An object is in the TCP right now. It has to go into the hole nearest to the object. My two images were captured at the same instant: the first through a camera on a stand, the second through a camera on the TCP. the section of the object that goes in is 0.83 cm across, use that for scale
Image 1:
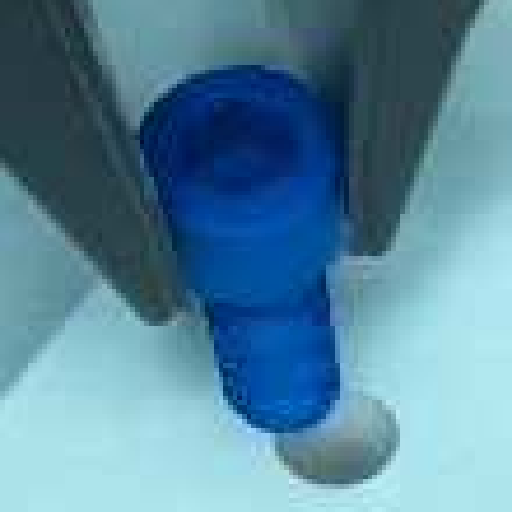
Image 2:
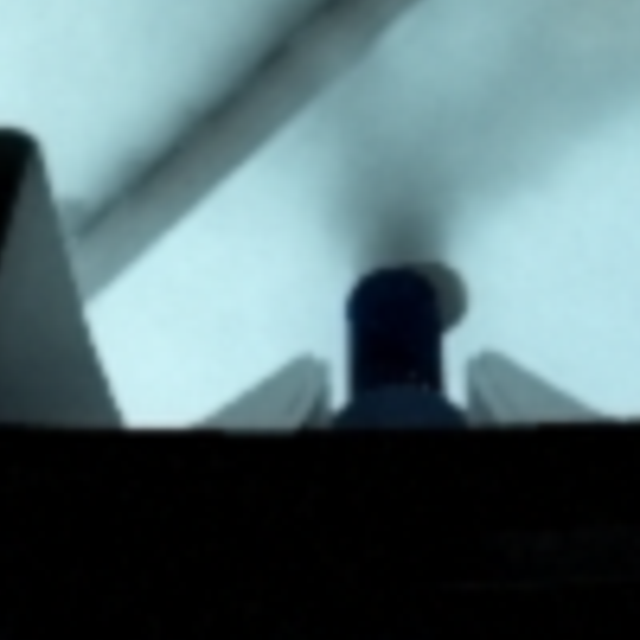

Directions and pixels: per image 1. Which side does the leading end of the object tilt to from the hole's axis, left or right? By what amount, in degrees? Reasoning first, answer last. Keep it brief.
Leading end at [282, 386]
20 mm back along its center line: [249, 225]
If it were straight, that would be at [280, 198]
The difference has a component of 30.8 px left
At about 15.79 px/mm, that's 30.8 / 15.79 = 2.0 mm
Its back end leans asin(2.0 / 20) = 6° that way, so its leading end points right
Answer: right, 6°

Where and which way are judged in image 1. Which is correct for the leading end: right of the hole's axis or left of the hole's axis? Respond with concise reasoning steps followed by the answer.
Leading end at [282, 386], hole at [335, 433]
Gap along the axis ≈ 3.5 mm
Pushed straight in, it lands at [283, 414]
Its miss has a component of 52.6 px left
Scale that way ≈ 13.82 px/mm
Offset = 52.6 / 13.82 = 3.8 mm
Answer: left

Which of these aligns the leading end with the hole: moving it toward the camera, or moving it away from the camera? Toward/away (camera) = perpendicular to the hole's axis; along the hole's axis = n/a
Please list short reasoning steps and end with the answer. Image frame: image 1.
Image 1: leading end at [282, 386], hole at [335, 433]
Image 2: leading end at [392, 300], hole at [421, 302]
Let g be the gap along the axis, d the offset away from image 1's camera, and s the offset to the right in image 1
s ≈ -3.8 mm
In image 1 it looks 3.3 mm out along the axis: 0.58 g + 0.81 d + 0.02 s = 3.3
In image 2 it looks -0.9 mm out along the axis: 0.55 g - 0.72 d + 0.43 s = -0.9
Solving: g = 3.5 mm, d = 1.7 mm
Answer: toward

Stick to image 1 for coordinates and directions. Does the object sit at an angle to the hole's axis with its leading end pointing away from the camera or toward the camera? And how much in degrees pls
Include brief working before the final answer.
Leading end at [282, 386]
20 mm back along its center line: [249, 225]
If it were straight, that would be at [280, 198]
The difference has a component of 24.7 px toward the camera
At about 11.82 px/mm, that's 24.7 / 11.82 = 2.1 mm
Its back end leans asin(2.1 / 20) = 6° that way, so its leading end points away from the camera
Answer: away, 6°
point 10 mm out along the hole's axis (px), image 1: [337, 348]
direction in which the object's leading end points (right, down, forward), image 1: [0.01, 0.50, 0.87]
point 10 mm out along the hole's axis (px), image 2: [438, 359]
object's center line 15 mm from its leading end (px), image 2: [395, 402]
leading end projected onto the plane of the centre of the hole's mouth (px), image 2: [387, 281]
